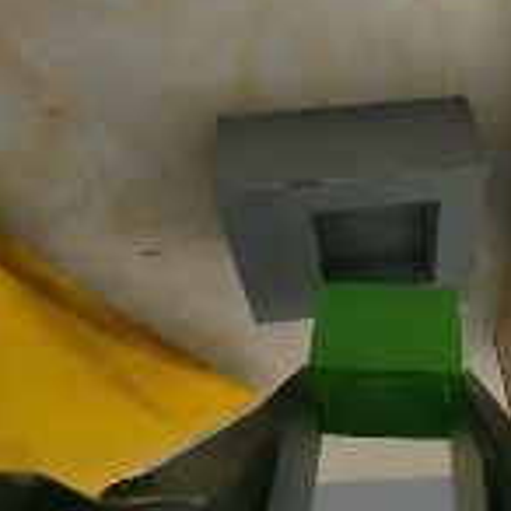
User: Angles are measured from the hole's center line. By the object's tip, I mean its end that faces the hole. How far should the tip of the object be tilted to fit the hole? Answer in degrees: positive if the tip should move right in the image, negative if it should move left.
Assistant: -8°
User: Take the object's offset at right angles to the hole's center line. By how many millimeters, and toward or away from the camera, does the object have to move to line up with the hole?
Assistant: 2.6 mm away from the camera.
